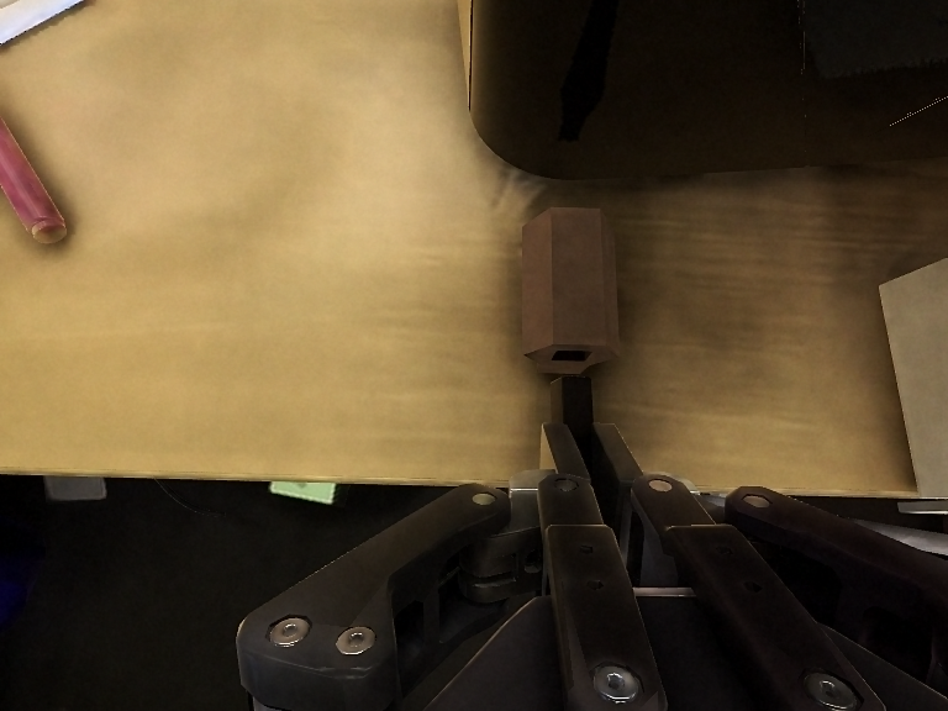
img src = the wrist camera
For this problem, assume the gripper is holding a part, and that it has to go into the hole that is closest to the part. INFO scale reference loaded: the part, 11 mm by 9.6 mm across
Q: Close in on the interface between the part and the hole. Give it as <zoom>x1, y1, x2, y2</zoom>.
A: <zoom>500, 310, 630, 440</zoom>
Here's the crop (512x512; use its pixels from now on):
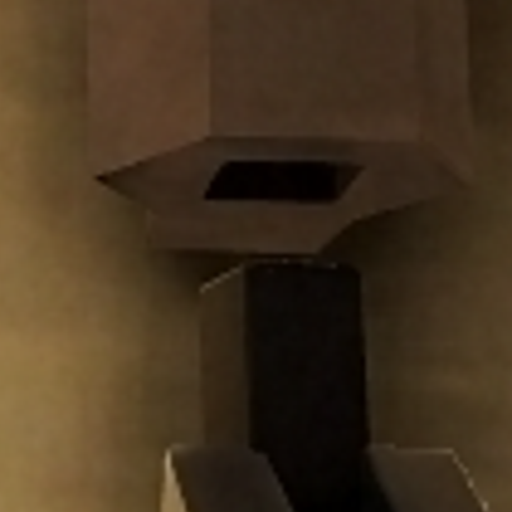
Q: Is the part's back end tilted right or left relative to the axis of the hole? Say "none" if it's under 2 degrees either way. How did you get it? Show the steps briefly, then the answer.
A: Leading end at [277, 274]
10 mm back along its center line: [282, 402]
If it were straight, that would be at [280, 402]
The difference has a component of 2.6 px right
At about 13.31 px/mm, that's 2.6 / 13.31 = 0.2 mm
Its back end leans asin(0.2 / 10) = 1° that way, so its leading end points left
So: none
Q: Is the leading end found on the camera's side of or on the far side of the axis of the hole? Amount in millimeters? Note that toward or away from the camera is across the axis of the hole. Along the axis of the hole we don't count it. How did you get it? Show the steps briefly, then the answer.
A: Leading end at [277, 274], hole at [281, 182]
Gap along the axis ≈ 7.3 mm
Pushed straight in, it lands at [275, 182]
Its miss has a component of 0.4 px towards the camera
Scale that way ≈ 3.23 px/mm
Offset = 0.4 / 3.23 = 0.1 mm
So: 0.1 mm to the camera's side
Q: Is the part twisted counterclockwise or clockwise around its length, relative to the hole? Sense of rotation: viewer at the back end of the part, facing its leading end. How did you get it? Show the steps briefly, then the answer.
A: Across its leading end, its midline runs from [218, 271] to [334, 277]
Matched to the hole, that would run from [215, 274] to [339, 274]
So it's rolled about 13° clockwise
So: Clockwise
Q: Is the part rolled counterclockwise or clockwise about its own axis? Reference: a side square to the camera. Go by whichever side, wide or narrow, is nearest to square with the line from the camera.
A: Clockwise
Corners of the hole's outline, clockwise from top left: [224, 160], [368, 163], [335, 203], [200, 200]
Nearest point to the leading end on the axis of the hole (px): [283, 274]
